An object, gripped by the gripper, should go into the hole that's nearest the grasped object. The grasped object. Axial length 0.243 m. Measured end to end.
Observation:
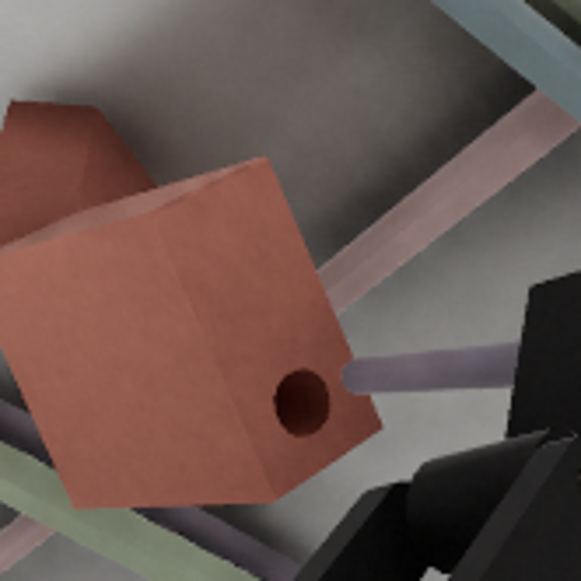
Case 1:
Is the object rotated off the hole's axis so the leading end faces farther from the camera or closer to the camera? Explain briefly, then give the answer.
If it were straight, the object would be seen about 35° from end-on
It's seen about 42° from end-on
Its tail end leans 42 - 35 = 7° farther from the camera, so its leading end points closer to the camera
Answer: Closer
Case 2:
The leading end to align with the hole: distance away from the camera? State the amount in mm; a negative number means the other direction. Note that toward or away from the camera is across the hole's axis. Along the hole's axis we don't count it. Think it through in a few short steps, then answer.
Leading end at [349, 376], hole at [302, 402]
Gap along the axis ≈ 8.3 mm
Pushed straight in, it lands at [301, 382]
Its miss has a component of 0.6 px farther from the camera
Scale that way ≈ 8.46 px/mm
Offset = 0.6 / 8.46 = 0.1 mm
Answer: -0.1
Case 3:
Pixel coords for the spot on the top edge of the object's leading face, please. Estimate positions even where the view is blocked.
[348, 357]
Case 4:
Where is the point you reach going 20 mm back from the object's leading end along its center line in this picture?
[500, 364]
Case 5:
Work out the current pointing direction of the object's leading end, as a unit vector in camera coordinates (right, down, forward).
[-0.76, 0.17, 0.63]
